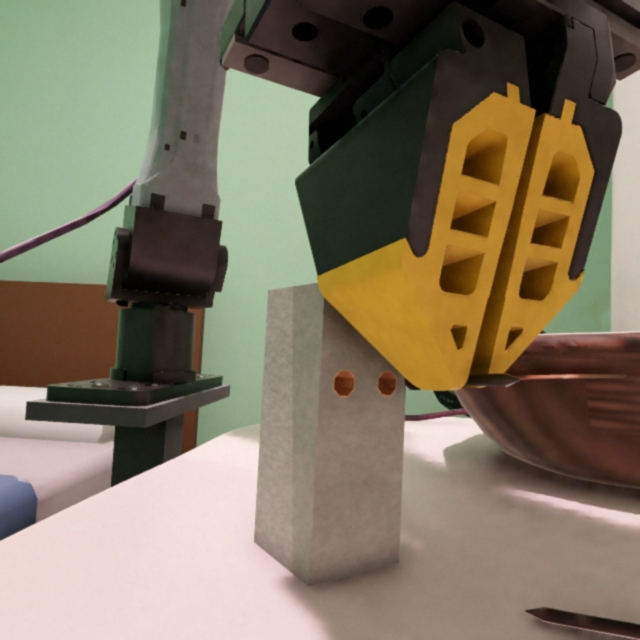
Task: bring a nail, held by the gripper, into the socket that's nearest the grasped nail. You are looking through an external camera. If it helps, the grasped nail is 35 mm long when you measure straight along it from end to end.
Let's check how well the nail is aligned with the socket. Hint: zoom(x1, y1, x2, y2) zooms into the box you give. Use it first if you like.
zoom(360, 310, 520, 470)
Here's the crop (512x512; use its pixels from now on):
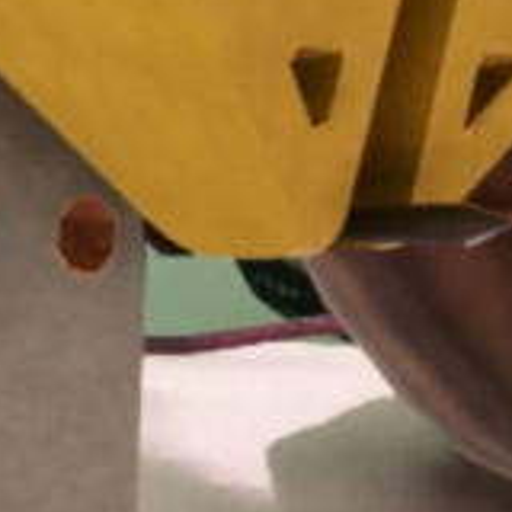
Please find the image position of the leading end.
(169, 223)
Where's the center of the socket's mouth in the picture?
(87, 236)
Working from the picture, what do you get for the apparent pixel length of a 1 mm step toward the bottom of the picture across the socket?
11.6
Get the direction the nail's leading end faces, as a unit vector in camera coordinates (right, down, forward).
[-0.47, 0.11, 0.87]
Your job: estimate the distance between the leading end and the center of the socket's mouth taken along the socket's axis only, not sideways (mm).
7.3
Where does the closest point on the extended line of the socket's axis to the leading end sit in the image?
(145, 243)
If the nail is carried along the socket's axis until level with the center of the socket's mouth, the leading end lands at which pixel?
(110, 216)
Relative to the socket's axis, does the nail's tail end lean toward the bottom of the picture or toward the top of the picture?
Up
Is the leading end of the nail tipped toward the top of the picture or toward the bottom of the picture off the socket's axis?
Down
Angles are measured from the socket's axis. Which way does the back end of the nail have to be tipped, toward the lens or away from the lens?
Away from the lens
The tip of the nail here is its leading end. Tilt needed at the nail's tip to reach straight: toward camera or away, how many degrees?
Toward, 5.6°
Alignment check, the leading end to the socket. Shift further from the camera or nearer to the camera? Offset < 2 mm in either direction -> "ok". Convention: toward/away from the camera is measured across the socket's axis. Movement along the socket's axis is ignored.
Nearer
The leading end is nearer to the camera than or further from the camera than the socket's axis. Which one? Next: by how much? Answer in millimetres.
2.5 mm further
